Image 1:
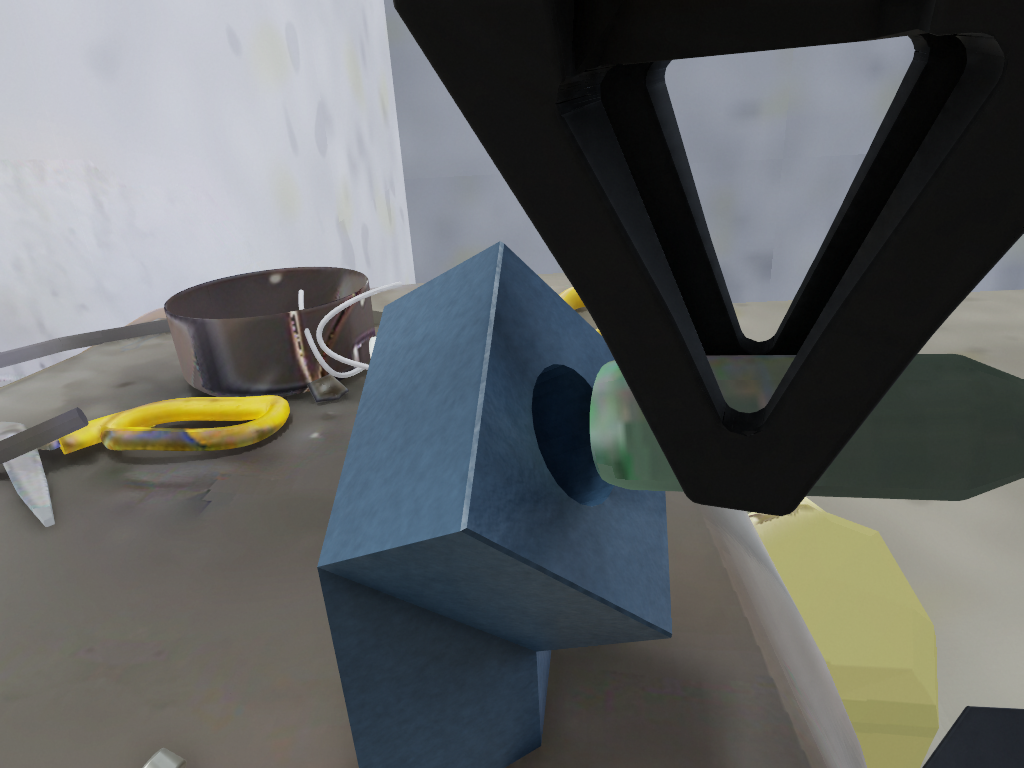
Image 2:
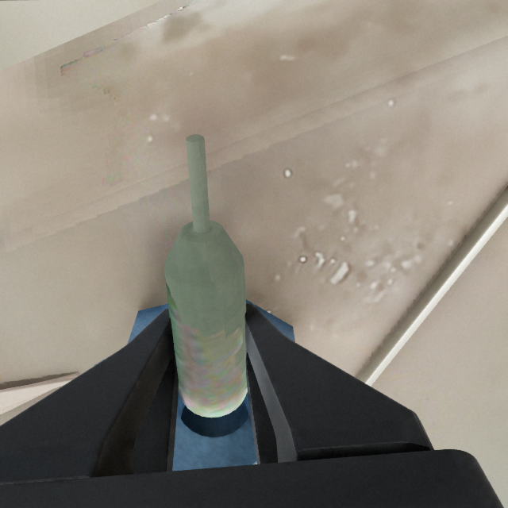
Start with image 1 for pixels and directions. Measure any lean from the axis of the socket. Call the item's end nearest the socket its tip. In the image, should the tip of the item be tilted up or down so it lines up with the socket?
down
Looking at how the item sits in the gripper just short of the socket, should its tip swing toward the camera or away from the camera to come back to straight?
Its tip should swing 10.0° away from the camera.
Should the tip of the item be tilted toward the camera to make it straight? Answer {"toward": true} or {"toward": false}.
{"toward": false}
